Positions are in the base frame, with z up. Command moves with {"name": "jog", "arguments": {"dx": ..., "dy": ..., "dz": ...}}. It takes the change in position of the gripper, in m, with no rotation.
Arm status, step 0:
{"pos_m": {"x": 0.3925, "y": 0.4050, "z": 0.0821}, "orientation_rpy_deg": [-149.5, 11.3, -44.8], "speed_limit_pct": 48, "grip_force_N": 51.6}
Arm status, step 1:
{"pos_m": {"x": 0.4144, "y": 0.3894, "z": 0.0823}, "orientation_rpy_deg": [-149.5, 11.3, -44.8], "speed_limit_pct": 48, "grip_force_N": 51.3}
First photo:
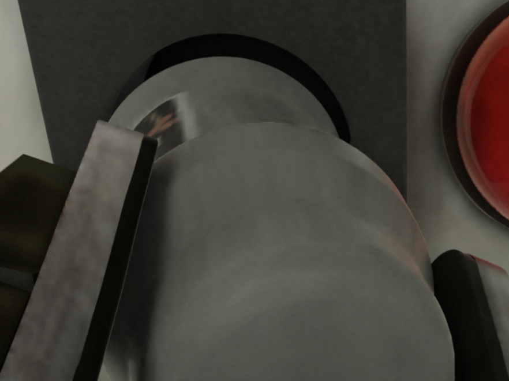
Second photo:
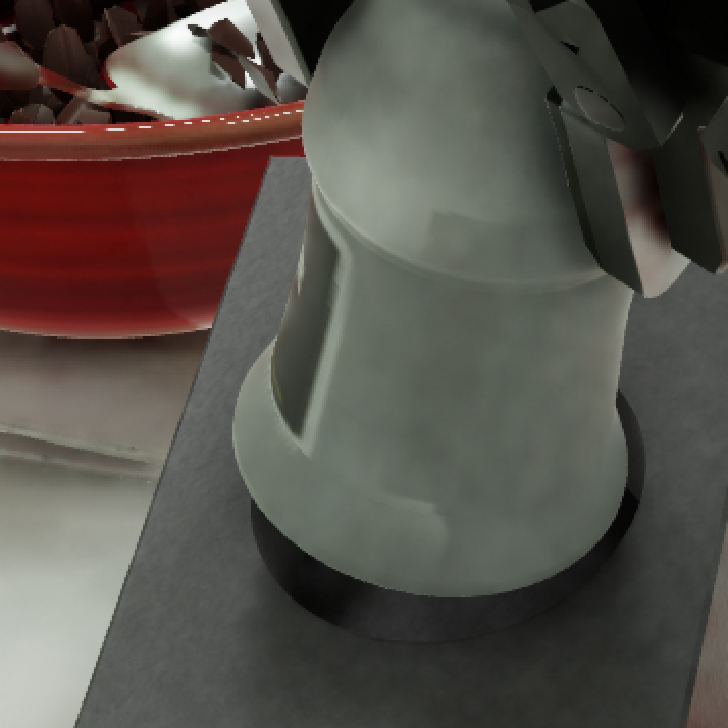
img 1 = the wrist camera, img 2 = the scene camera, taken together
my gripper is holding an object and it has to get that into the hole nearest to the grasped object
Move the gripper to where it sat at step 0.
{"name": "jog", "arguments": {"dx": -0.0219, "dy": 0.0156, "dz": -0.0002}}
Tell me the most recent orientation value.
[-149.5, 11.3, -44.8]
